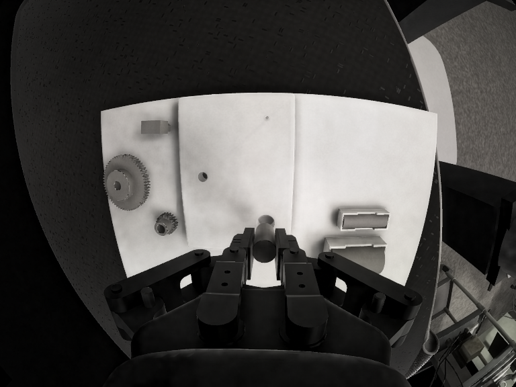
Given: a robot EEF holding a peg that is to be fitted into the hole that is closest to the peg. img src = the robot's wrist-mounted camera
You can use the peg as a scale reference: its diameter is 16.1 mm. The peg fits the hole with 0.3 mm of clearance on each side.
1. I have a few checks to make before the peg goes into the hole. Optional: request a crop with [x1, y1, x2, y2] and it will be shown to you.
[220, 200, 320, 300]
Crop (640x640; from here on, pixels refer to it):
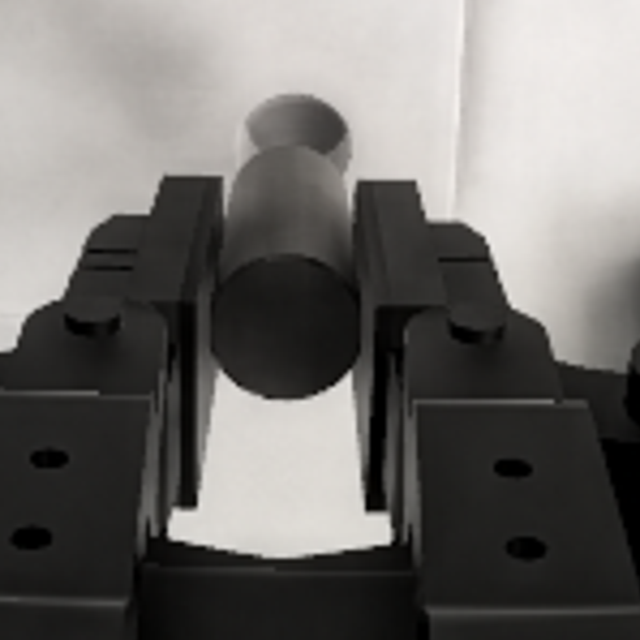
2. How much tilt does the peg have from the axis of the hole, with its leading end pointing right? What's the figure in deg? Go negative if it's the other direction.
-1
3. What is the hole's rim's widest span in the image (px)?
114 px
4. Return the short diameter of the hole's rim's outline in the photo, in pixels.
104 px
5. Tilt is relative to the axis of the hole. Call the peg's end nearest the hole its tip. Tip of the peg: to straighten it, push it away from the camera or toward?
Toward
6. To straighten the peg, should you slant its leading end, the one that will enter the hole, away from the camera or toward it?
toward
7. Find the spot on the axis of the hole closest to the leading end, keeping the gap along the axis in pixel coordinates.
[288, 203]
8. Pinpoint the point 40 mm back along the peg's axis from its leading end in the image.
[286, 300]
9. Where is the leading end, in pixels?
[288, 202]
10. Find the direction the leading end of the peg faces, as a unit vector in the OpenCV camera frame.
[0.04, -0.09, 0.99]
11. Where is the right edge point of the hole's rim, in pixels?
[350, 152]
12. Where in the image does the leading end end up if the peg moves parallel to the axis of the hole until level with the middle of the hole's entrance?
[293, 146]
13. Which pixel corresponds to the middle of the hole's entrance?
[293, 147]
